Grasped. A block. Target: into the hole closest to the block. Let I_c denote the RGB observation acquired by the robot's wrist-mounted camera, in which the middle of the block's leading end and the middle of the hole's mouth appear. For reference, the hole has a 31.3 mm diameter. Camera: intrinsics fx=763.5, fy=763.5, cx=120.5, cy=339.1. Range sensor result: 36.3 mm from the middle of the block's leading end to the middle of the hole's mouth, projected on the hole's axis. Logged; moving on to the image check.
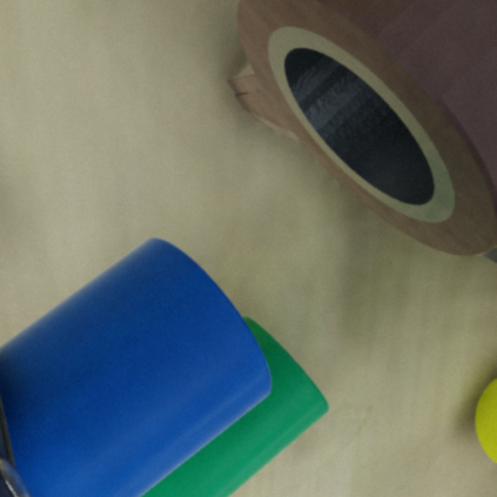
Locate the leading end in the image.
x=208, y=316
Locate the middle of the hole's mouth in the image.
x=355, y=129
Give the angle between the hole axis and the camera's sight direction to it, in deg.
71.2°
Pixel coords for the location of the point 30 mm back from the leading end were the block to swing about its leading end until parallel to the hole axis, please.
x=63, y=450
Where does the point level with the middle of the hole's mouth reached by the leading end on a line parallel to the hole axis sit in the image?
x=390, y=147
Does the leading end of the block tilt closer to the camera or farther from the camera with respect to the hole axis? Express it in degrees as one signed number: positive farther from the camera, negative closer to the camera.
12.2
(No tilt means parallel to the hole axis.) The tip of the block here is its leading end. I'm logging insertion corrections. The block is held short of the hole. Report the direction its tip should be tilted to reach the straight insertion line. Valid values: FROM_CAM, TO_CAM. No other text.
TO_CAM
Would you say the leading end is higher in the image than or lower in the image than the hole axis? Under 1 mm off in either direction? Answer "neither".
Lower
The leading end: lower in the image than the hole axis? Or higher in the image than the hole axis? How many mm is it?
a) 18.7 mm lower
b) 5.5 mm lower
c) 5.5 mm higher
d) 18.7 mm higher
b
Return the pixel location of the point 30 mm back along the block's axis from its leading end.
x=46, y=438
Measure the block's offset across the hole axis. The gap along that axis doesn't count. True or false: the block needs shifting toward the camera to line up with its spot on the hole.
False
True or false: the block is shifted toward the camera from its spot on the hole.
True
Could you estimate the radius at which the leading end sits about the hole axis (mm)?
7.7 mm
